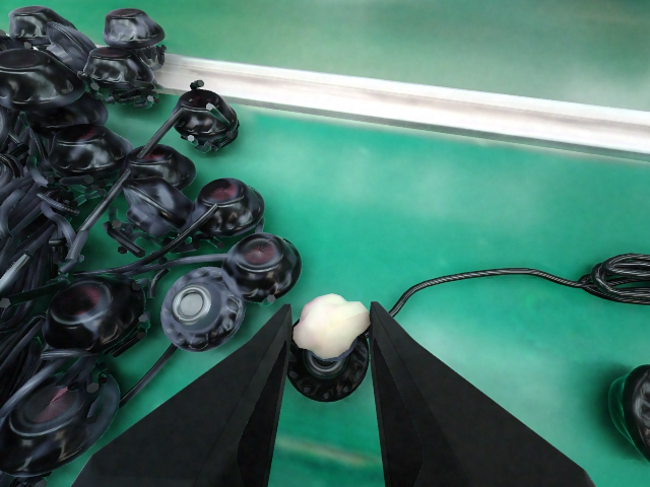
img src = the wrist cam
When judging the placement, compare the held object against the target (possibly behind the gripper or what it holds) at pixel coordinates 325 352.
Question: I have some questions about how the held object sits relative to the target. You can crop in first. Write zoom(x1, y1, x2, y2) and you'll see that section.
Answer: zoom(250, 270, 390, 410)
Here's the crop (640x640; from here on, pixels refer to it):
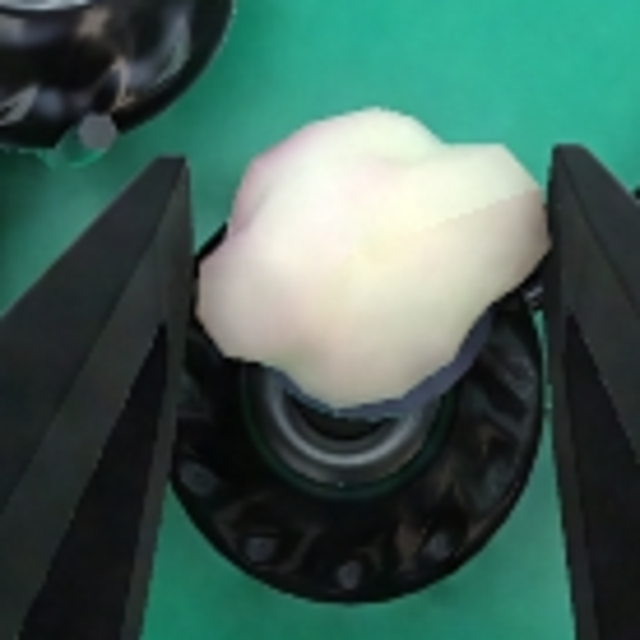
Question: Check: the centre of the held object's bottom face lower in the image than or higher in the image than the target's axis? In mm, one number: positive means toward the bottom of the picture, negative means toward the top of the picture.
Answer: -9
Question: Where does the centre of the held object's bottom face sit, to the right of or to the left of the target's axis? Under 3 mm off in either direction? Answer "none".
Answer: none
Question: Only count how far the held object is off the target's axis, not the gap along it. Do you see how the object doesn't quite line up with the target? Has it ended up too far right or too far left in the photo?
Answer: It's ended up too far right.
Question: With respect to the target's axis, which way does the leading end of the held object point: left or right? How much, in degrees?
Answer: 0 degrees
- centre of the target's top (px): (345,379)
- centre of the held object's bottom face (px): (365,277)
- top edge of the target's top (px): (345,275)
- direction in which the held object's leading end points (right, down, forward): [0.02, 0.38, 0.93]
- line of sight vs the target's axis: 1 degree
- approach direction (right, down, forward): [0.02, 0.37, 0.93]
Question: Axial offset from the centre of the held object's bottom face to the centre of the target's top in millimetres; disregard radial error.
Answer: Can't tell exactly when looking along the axis: probably 0 to 6 mm. A look from the side would settle it.
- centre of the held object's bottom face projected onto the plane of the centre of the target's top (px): (366,278)
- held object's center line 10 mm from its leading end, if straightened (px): (365,269)
